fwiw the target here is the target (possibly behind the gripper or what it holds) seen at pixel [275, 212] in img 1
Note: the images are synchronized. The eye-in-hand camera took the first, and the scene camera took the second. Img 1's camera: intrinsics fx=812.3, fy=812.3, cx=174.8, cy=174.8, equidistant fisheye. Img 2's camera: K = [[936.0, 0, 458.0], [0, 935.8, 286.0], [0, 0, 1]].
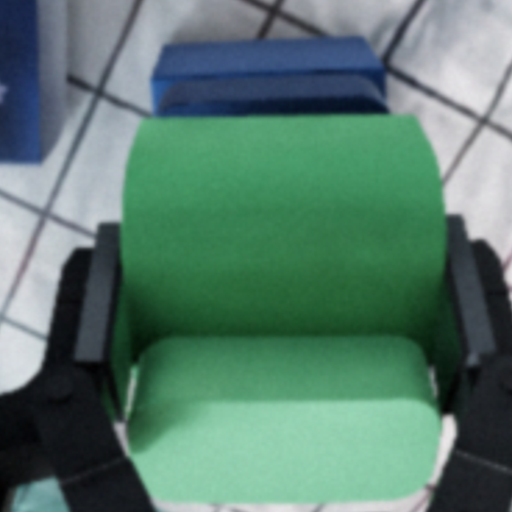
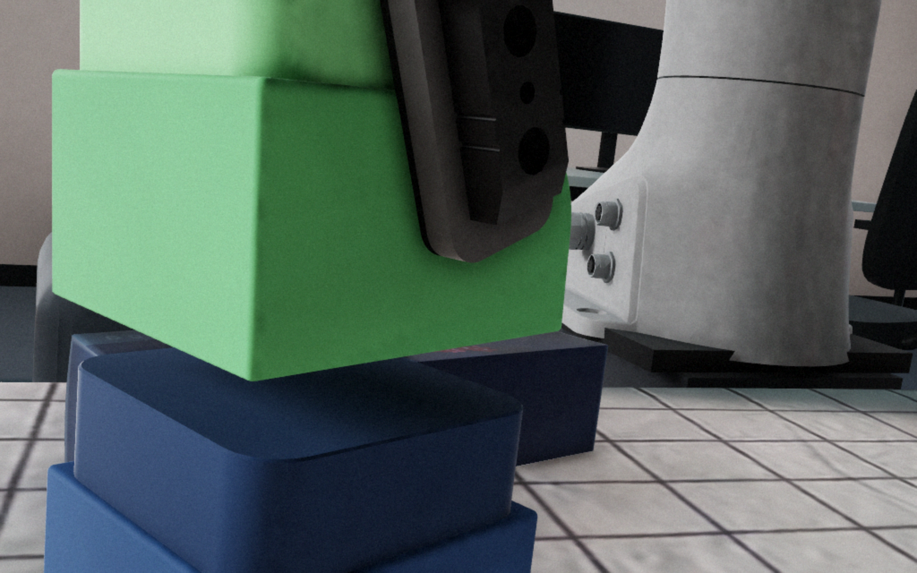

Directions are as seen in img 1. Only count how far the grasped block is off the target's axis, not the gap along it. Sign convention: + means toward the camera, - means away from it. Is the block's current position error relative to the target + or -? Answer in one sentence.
The error is -.

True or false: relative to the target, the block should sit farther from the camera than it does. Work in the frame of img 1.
False

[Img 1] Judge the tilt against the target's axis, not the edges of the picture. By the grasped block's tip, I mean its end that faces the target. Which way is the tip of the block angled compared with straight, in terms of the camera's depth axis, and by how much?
Toward the camera, 2°
